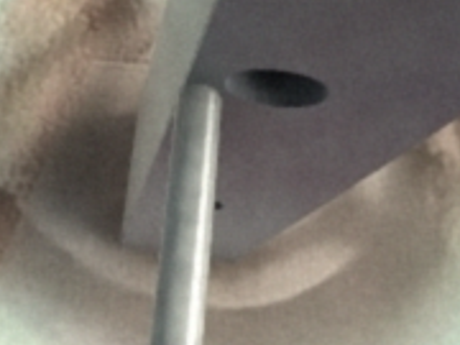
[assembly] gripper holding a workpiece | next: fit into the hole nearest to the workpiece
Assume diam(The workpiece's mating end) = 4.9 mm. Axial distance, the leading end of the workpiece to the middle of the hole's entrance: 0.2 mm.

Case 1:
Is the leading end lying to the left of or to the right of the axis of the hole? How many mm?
left, 7.8 mm
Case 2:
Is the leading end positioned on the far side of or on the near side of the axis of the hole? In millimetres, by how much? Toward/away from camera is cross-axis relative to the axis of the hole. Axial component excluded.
far side, 2.3 mm
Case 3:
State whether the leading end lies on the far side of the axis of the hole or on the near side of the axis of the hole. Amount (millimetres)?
far side, 2.3 mm
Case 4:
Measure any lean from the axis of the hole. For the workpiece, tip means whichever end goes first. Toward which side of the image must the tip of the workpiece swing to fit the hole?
Right
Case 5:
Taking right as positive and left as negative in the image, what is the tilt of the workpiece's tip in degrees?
-2°
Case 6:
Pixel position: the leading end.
(199, 90)
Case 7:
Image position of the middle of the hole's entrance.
(276, 89)
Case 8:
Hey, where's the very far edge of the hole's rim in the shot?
(272, 106)
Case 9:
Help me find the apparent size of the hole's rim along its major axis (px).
105 px
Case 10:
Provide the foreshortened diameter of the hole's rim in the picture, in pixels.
36 px
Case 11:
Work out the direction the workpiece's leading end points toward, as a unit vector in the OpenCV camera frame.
[0.10, -0.99, 0.09]
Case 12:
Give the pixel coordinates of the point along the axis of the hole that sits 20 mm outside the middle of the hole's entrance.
(255, 286)
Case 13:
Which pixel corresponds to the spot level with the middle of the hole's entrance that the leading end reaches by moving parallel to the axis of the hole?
(200, 88)
